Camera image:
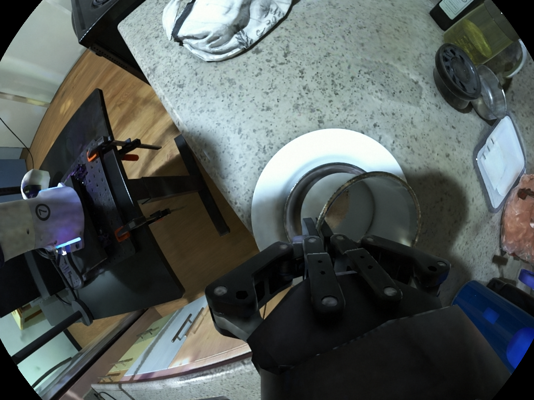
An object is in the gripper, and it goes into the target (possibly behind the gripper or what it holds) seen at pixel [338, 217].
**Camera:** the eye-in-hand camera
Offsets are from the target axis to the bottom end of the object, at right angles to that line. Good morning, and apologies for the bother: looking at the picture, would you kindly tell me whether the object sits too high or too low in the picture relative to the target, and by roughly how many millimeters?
Too high, by 7.8 mm
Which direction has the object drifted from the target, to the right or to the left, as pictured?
It has drifted to the left.
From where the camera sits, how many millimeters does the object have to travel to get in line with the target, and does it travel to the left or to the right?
2.8 mm, to the right
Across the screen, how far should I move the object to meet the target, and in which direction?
2.8 mm to the right
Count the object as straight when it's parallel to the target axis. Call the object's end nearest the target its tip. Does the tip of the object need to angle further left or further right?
Further right
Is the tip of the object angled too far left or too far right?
Too far left
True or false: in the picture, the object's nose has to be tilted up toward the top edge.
False
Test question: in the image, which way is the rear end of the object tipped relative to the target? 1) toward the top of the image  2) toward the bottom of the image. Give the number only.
2
